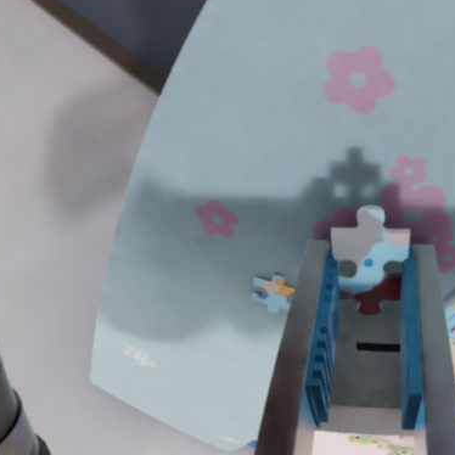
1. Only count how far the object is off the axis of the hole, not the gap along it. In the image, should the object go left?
No
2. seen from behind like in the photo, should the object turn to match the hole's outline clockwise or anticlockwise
clockwise
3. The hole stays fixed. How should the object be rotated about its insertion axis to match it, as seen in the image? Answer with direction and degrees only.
clockwise 3.3 degrees
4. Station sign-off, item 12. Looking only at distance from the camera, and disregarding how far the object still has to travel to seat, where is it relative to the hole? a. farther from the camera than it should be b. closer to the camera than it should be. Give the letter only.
b
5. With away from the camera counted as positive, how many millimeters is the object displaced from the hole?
-1.7 mm
